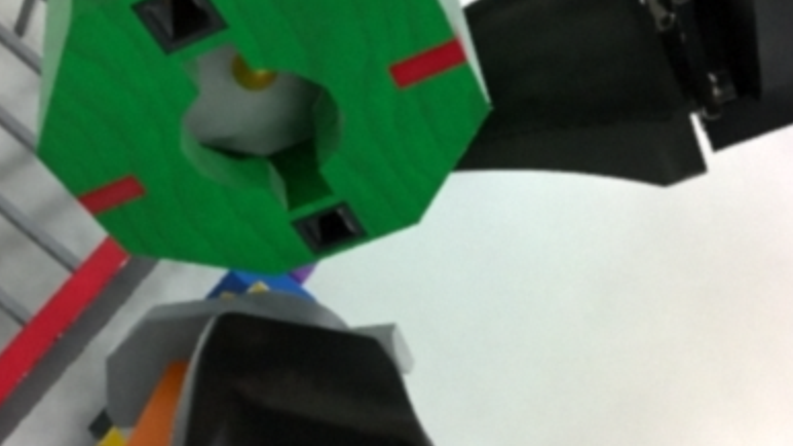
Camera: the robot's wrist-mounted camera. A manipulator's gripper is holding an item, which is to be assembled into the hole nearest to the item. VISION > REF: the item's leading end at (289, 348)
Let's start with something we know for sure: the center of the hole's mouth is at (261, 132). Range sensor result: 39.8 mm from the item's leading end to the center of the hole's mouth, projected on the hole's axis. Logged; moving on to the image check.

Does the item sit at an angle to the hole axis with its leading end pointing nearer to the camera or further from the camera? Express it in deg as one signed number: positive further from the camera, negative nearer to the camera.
+11

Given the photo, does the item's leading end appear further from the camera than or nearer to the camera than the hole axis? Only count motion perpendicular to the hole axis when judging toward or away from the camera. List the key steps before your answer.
Leading end at (289, 348), hole at (261, 132)
Gap along the axis ≈ 39.8 mm
Pushed straight in, it lands at (266, 142)
Its miss has a component of 10.3 px further from the camera
Scale that way ≈ 4.59 px/mm
Offset = 10.3 / 4.59 = 2.2 mm
Answer: Further

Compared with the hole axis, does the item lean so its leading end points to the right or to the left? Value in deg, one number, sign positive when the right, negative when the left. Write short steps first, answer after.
Leading end at (289, 348)
10 mm back along its center line: (265, 400)
If it were straight, that would be at (296, 411)
The difference has a component of 29.1 px to the left
At about 7.72 px/mm, that's 29.1 / 7.72 = 3.8 mm
Its tail end leans asin(3.8 / 10) = 22° that way, so its leading end points to the right
Answer: +22
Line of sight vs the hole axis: 44°
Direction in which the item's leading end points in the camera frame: [0.34, -0.62, 0.71]
